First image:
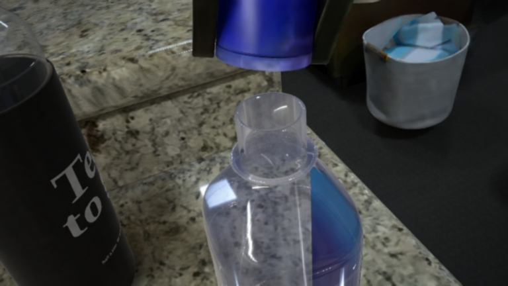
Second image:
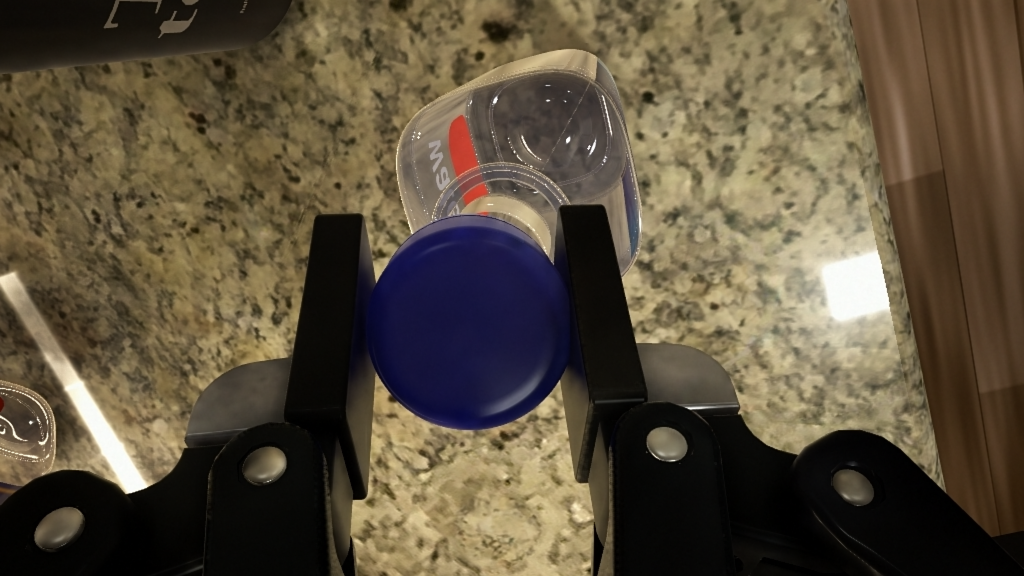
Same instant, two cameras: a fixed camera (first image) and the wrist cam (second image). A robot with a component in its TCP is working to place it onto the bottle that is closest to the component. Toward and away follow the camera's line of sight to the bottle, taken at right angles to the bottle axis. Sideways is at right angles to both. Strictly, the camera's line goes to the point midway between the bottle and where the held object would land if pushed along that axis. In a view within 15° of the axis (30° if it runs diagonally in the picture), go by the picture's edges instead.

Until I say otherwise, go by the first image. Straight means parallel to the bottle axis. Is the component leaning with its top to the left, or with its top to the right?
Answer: Top to the right
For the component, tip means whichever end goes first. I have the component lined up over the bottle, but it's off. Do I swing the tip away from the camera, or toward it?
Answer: Away from the camera.
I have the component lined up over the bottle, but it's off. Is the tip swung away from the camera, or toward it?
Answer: Toward the camera.
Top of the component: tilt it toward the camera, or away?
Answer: Toward
